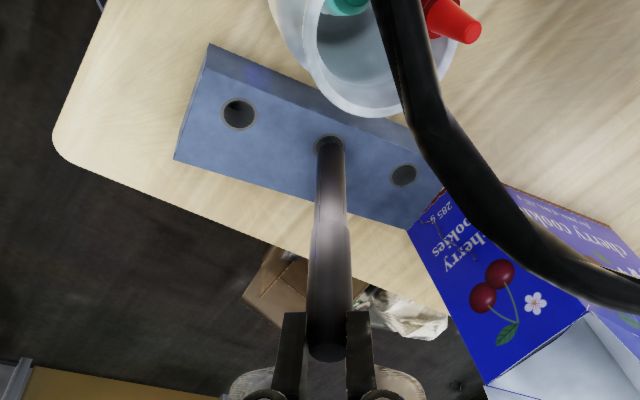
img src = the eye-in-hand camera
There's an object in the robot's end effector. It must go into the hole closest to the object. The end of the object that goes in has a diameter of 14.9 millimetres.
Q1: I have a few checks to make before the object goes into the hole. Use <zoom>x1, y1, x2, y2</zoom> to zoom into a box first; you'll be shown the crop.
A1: <zoom>280, 110, 380, 210</zoom>
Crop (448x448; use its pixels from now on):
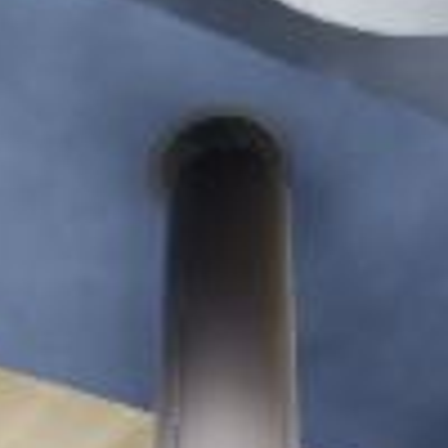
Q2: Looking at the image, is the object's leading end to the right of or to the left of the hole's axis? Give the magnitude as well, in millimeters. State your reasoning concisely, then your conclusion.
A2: Leading end at (227, 194), hole at (220, 169)
Gap along the axis ≈ 5.5 mm
Pushed straight in, it lands at (220, 170)
Its miss has a component of 0.7 px to the left
Scale that way ≈ 8.02 px/mm
Offset = 0.7 / 8.02 = 0.1 mm
Final answer: 0.1 mm left
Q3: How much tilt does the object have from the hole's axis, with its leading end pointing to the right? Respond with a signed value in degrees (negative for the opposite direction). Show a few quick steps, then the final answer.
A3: Leading end at (227, 194)
30 mm back along its center line: (226, 342)
If it were straight, that would be at (273, 343)
The difference has a component of 44.5 px to the left
At about 9.09 px/mm, that's 44.5 / 9.09 = 4.9 mm
Its tail end leans asin(4.9 / 30) = 9° that way, so its leading end points to the right
Final answer: 9
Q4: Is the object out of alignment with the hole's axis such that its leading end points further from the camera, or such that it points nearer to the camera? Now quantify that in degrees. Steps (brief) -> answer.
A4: Leading end at (227, 194)
30 mm back along its center line: (226, 342)
If it were straight, that would be at (273, 343)
The difference has a component of 11.6 px nearer to the camera
At about 7.04 px/mm, that's 11.6 / 7.04 = 1.6 mm
Its tail end leans asin(1.6 / 30) = 3° that way, so its leading end points further from the camera
Final answer: 3° further
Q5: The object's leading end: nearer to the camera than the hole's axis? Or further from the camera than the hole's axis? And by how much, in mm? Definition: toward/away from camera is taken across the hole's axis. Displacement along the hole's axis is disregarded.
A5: 0.2 mm further
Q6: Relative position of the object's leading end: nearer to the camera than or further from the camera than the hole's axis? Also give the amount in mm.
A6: 0.2 mm further
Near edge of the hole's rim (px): (205, 118)
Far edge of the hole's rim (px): (235, 218)
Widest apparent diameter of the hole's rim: 125 px
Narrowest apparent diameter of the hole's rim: 104 px
